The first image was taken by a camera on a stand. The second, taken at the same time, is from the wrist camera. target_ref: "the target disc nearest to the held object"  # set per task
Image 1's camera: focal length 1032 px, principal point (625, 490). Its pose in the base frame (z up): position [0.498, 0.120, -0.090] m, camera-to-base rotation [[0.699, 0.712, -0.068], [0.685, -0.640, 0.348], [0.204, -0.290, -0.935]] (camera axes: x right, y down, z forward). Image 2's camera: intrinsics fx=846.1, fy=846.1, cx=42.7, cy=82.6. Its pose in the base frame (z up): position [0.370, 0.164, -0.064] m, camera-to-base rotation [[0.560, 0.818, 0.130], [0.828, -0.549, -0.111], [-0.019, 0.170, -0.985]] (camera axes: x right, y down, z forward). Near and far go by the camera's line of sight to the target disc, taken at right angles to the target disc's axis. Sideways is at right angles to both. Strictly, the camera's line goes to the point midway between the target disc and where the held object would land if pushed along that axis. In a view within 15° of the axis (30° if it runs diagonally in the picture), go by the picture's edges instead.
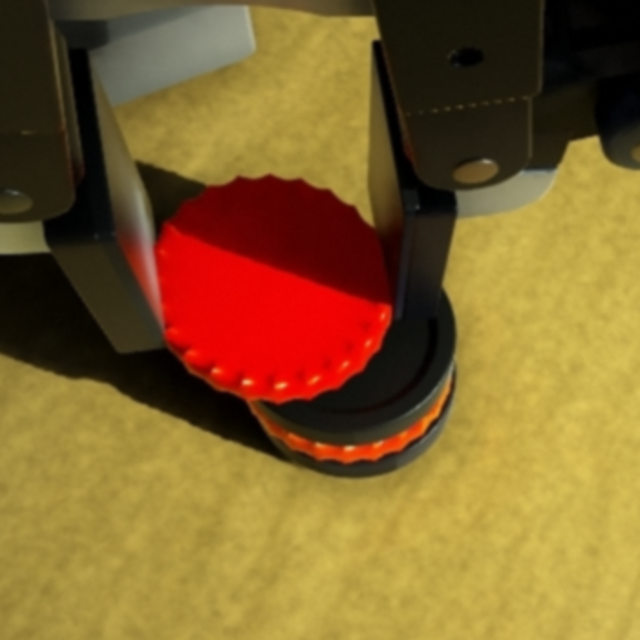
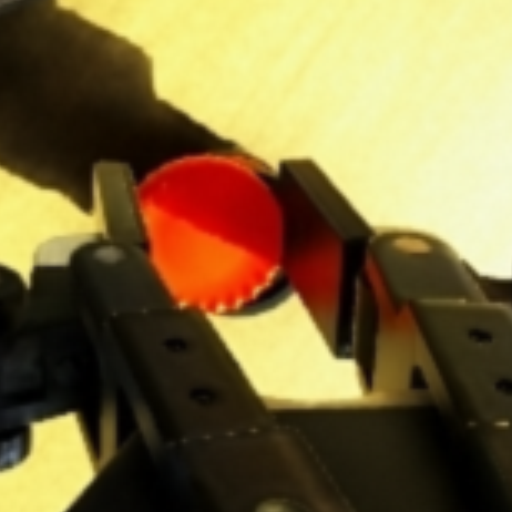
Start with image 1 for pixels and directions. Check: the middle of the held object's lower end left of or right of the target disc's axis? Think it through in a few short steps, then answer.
Leading end at (276, 297), target disc at (344, 328)
Gap along the axis ≈ 2.6 mm
Pushed straight on, it lands at (278, 306)
Its miss has a component of 61.7 px left
Scale that way ≈ 7.19 px/mm
Offset = 61.7 / 7.19 = 8.6 mm
So: Left

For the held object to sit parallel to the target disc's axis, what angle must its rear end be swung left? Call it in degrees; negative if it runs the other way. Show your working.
Leading end at (276, 297)
10 mm back along its center line: (270, 265)
If it were straight, that would be at (267, 262)
The difference has a component of 1.8 px right
At about 7.91 px/mm, that's 1.8 / 7.91 = 0.2 mm
Its rear end leans asin(0.2 / 10) = 1° that way, so its leading end points left
So: 1

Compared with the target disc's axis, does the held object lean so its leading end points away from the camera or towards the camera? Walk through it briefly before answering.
If it were straight, the held object would be seen about 28° from end-on
It's seen about 25° from end-on
Its rear end leans 28 - 25 = 3° towards the camera, so its leading end points away from the camera
So: Away

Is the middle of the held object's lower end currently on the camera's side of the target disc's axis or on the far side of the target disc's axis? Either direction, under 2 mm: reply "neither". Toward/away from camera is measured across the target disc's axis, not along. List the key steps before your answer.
Image 1: leading end at (276, 297), target disc at (344, 328)
Image 2: leading end at (199, 229), target disc at (239, 245)
Let g be the gap along the axis, d the offset away from image 1's camera, and s the offset to the right in image 1
s ≈ -8.6 mm
In image 1 it looks 4.9 mm out along the axis: 0.43 g + 0.9 d + 0.06 s = 4.9
In image 2 it looks -6.5 mm out along the axis: 0.4 g - 0.81 d + 0.43 s = -6.5
Solving: g = 2.6 mm, d = 4.8 mm
So: Far side
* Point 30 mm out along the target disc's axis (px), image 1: (332, 217)
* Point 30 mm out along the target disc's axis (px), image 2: (275, 308)
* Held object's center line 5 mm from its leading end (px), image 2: (204, 239)
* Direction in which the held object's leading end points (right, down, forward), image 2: [-0.01, -0.21, 0.98]
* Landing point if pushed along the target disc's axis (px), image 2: (197, 225)
